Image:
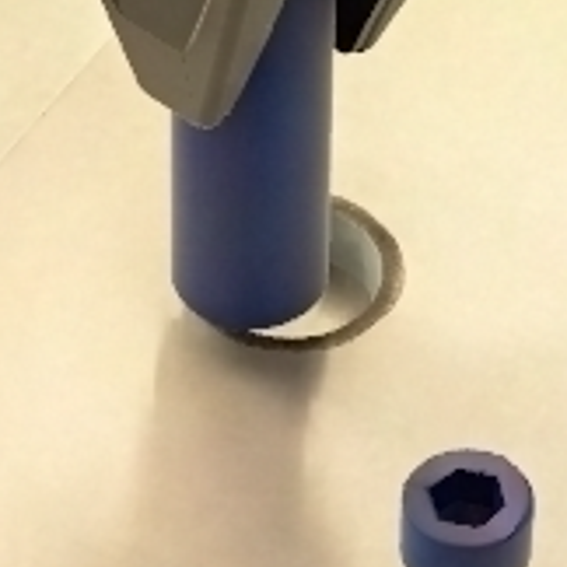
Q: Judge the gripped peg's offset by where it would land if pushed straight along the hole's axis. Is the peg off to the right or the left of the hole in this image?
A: The left
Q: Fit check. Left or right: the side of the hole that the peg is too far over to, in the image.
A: Left
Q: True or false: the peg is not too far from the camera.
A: True
